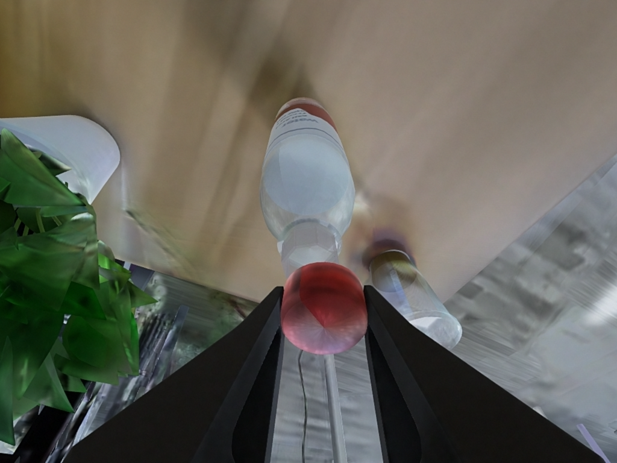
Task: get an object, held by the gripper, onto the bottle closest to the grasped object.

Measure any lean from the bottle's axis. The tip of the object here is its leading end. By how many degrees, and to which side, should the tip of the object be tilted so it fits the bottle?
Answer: 3° to the left
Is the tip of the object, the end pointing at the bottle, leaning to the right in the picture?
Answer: Yes
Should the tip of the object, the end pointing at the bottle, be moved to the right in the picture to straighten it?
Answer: No
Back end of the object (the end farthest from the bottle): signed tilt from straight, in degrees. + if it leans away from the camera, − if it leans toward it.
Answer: -5°
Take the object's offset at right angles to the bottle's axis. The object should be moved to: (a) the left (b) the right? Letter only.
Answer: a
